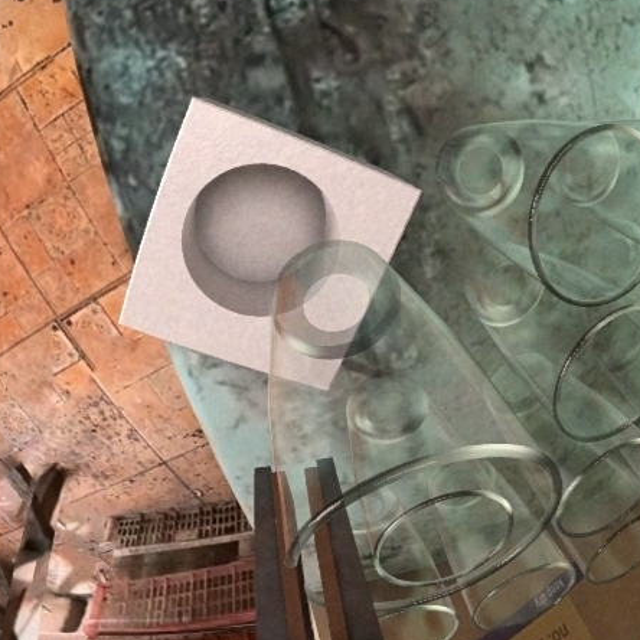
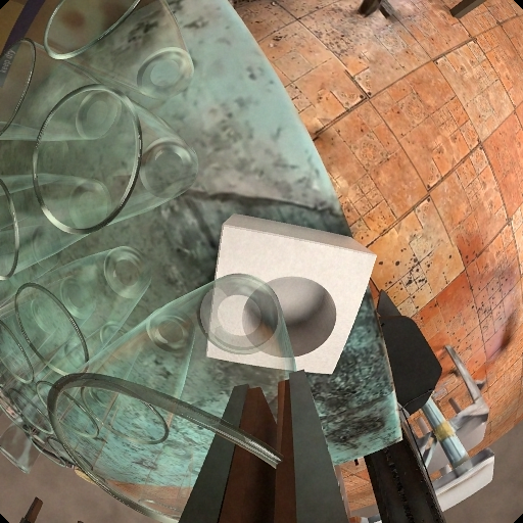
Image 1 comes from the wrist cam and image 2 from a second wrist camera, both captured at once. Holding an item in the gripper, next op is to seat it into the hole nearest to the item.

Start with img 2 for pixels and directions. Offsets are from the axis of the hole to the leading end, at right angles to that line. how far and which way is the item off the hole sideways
28.9 mm left
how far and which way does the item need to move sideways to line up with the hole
28.9 mm right
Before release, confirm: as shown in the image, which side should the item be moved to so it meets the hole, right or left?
Right
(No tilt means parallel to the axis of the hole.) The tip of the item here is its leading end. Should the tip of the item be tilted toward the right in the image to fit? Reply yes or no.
no
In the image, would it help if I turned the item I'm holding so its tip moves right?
No
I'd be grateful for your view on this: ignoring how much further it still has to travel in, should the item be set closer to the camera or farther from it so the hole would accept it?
farther
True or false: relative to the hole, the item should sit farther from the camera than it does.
True
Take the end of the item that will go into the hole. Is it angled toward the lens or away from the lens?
Away from the lens
